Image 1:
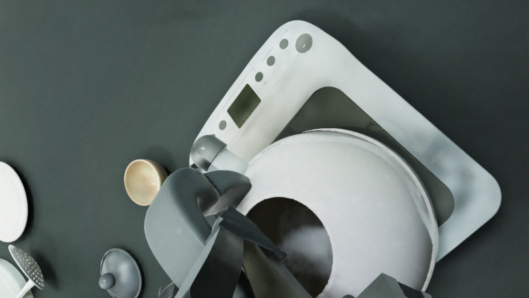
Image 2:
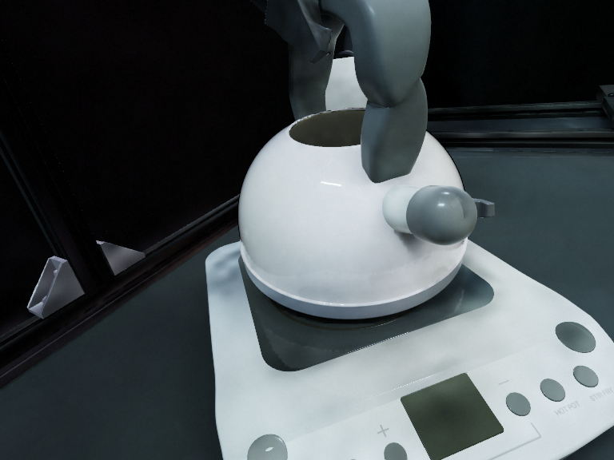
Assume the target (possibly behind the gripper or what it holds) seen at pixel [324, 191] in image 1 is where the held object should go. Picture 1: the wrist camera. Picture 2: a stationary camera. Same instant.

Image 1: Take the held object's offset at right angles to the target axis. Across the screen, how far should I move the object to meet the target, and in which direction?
8.9 mm to the left

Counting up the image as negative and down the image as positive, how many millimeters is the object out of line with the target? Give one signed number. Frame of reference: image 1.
+20.1 mm

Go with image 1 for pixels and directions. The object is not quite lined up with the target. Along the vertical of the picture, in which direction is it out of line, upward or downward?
Downward

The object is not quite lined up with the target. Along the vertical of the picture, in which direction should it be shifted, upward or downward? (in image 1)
Upward

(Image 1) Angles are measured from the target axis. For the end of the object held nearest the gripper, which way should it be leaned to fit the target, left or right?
right

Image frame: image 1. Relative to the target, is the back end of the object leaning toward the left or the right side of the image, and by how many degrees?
Toward the left side, 5 degrees

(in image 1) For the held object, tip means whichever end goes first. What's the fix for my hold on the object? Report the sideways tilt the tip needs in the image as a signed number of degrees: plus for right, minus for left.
-5°

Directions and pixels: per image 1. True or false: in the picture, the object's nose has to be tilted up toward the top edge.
True
